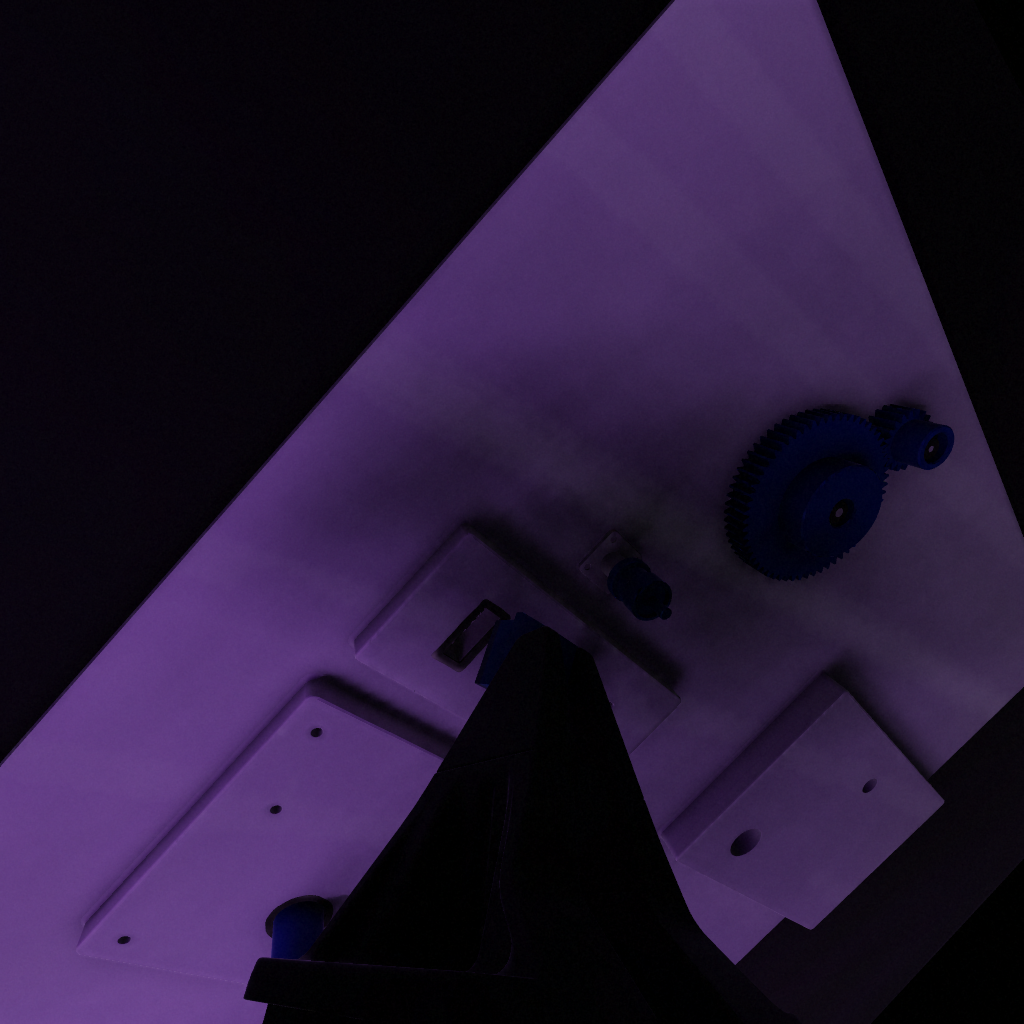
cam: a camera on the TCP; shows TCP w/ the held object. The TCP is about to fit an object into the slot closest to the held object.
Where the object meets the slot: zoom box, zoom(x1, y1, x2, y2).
zoom(370, 540, 540, 710)
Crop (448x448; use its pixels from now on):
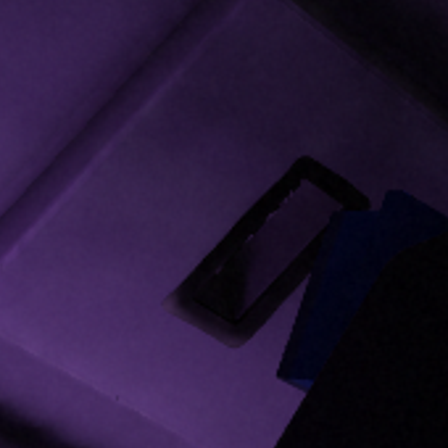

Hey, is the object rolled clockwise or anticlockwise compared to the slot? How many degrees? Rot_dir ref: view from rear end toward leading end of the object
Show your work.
Across its leading end, its midline runs from (297, 389) to (353, 224)
Matched to the slot, that would run from (294, 387) to (356, 226)
So it's rolled about 3° anticlockwise
Answer: Anticlockwise, 3°

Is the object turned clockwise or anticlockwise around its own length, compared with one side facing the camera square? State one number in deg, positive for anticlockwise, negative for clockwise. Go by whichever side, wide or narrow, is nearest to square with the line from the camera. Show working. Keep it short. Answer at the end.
Across its leading end, its midline runs from (297, 389) to (353, 224)
Square to the camera, that would run from (322, 395) to (330, 216)
So it's rolled about 21° clockwise
Answer: -21

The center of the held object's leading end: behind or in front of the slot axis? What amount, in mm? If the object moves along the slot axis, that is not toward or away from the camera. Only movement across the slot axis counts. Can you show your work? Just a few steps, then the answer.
Leading end at (326, 304), slot at (269, 253)
Gap along the axis ≈ 15.7 mm
Pushed straight in, it lands at (288, 222)
Its miss has a component of 19.8 px toward the viewer
Scale that way ≈ 7.01 px/mm
Offset = 19.8 / 7.01 = 2.8 mm
Answer: In front, 2.8 mm

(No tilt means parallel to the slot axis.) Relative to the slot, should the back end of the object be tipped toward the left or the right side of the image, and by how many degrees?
Toward the left side, 34 degrees

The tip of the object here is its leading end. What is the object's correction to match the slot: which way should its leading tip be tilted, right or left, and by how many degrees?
Right, 34 degrees

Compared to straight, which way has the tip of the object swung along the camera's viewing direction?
Away from the camera

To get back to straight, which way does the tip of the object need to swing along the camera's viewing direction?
Toward the camera

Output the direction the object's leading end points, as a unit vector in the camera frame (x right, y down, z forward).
[-0.66, 0.17, 0.73]

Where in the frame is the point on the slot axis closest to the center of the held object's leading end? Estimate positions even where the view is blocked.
(306, 337)

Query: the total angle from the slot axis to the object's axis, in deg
38°
